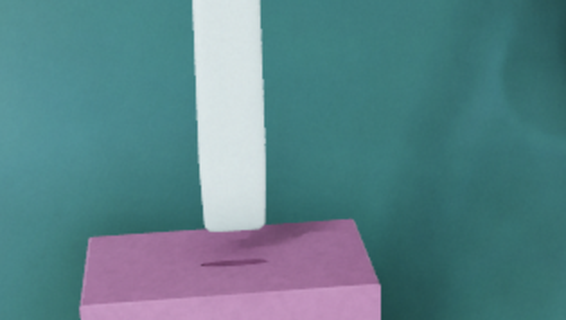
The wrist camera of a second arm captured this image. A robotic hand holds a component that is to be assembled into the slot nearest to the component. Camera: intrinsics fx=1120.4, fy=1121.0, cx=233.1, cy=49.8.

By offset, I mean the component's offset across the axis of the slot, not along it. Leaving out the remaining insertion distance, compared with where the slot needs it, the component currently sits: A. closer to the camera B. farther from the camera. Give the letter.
B
